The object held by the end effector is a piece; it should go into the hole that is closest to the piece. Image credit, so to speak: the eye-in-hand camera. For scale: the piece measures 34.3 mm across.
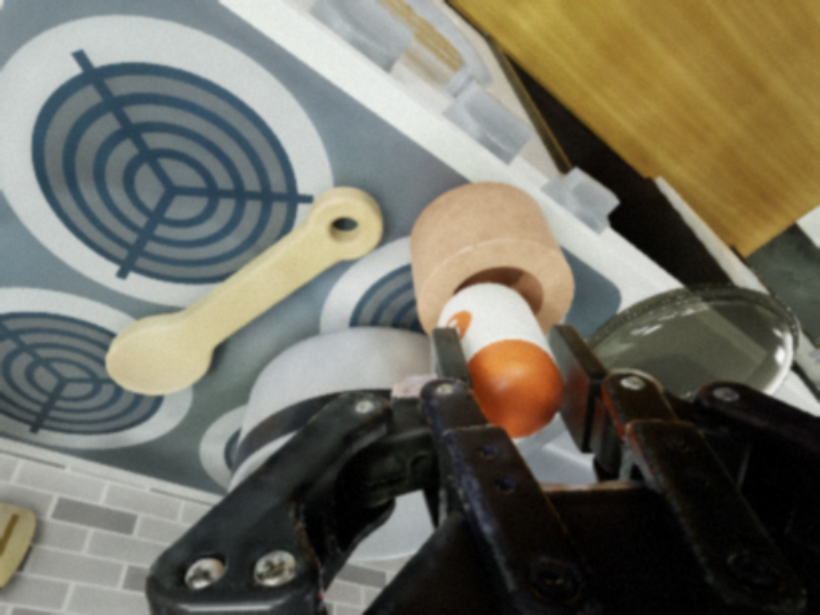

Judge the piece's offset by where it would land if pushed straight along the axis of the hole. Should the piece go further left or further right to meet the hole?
right

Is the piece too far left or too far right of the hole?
left

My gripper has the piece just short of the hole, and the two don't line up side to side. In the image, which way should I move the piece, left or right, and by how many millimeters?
Right, 6.2 mm

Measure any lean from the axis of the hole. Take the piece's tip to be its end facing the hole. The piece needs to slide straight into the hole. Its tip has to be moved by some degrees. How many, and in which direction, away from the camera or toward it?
24 degrees, toward the camera.

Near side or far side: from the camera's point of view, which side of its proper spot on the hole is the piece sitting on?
Far side

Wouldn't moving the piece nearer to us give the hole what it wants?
Yes
